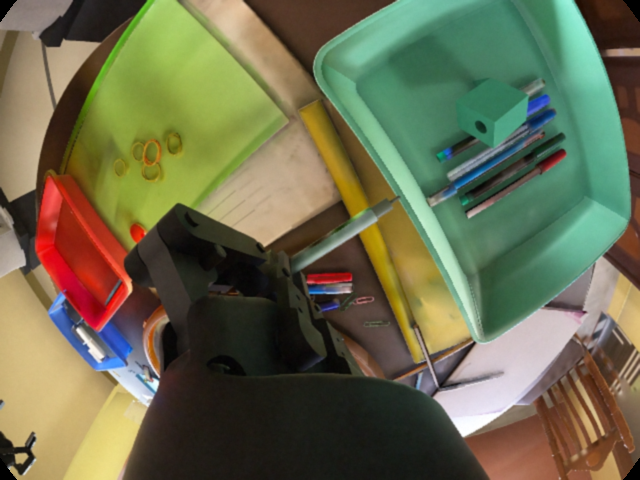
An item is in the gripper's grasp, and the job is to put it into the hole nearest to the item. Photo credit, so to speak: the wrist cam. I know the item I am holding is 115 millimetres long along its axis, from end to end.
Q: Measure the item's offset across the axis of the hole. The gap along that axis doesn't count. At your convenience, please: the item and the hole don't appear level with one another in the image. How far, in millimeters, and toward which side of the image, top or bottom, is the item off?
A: Toward the bottom, 3.1 mm

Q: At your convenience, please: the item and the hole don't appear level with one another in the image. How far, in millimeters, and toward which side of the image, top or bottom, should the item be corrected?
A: Toward the top, 3.1 mm

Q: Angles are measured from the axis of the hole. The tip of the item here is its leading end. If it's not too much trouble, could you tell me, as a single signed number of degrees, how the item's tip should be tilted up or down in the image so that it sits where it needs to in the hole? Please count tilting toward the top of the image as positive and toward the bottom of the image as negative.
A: +4°

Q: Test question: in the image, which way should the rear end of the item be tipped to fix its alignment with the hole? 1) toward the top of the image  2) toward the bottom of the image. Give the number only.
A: 2

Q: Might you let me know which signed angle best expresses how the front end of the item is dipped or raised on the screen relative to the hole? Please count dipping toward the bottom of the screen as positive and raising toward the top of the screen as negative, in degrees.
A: +4°

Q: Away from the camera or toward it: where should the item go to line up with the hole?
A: Away from it

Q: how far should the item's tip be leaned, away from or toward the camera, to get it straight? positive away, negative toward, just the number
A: +9°

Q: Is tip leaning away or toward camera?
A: toward
